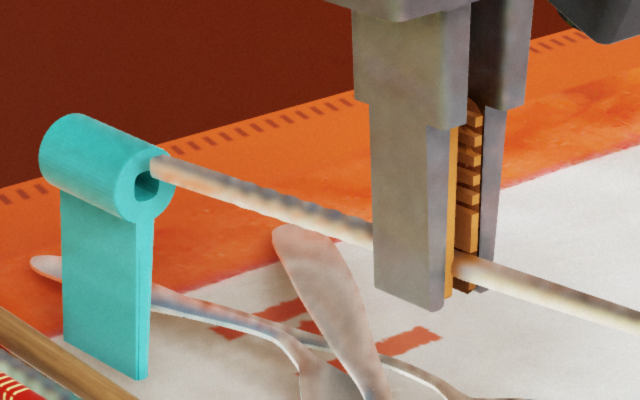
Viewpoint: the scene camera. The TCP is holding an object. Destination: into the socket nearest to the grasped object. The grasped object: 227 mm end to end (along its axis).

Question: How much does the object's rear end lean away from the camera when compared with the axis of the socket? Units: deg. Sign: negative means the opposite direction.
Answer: -3

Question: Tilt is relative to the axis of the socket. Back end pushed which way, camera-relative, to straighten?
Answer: Away from the camera.

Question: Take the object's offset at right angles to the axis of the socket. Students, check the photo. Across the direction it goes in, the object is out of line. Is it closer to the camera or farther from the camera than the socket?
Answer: Closer

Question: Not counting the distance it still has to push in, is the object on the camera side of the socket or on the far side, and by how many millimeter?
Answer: On the camera side, 4.8 mm.

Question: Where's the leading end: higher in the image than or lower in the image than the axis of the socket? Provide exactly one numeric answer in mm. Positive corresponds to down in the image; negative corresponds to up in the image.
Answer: -5.2

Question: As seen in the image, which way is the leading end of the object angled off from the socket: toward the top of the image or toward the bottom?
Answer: bottom

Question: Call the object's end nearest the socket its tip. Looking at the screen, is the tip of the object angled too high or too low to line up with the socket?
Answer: Too low
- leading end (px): [157, 165]
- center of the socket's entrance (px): [146, 185]
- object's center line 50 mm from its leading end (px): [306, 214]
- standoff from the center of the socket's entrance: 5.4 mm
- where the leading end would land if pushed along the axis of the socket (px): [142, 158]
